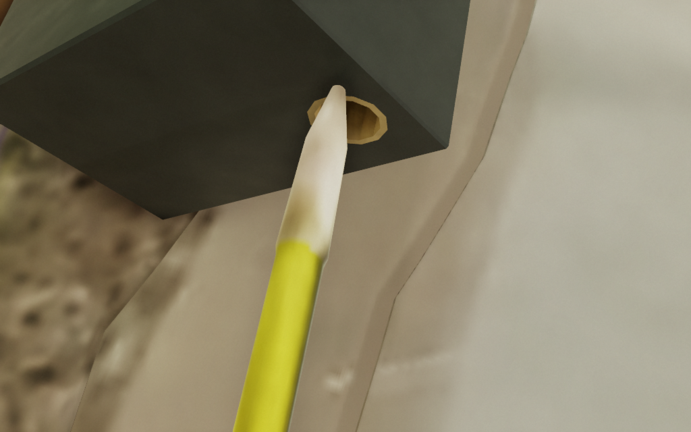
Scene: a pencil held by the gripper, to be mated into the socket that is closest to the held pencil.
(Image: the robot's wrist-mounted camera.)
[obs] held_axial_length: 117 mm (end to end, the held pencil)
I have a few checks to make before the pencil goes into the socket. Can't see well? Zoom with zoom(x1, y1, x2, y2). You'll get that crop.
zoom(100, 0, 520, 420)
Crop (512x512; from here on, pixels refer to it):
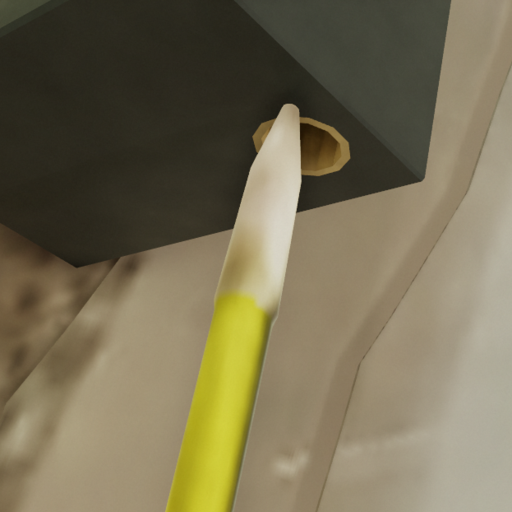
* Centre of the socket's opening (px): [301, 147]
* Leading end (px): [290, 109]
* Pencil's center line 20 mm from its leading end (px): [253, 275]
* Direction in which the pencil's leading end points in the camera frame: [0.18, -0.88, 0.44]
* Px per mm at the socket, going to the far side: 4.9
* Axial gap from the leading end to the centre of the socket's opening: 0.1 cm
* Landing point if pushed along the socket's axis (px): [292, 103]

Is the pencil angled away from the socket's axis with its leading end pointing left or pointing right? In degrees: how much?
0 degrees

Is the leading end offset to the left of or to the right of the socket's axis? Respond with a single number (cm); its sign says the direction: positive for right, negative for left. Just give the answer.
-0.2

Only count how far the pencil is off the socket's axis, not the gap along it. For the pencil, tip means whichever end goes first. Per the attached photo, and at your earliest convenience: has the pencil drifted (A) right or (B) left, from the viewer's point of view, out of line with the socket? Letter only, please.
B

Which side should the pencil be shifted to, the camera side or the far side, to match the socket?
The far side, 8 mm.

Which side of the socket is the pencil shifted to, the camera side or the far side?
The camera side, 8 mm.
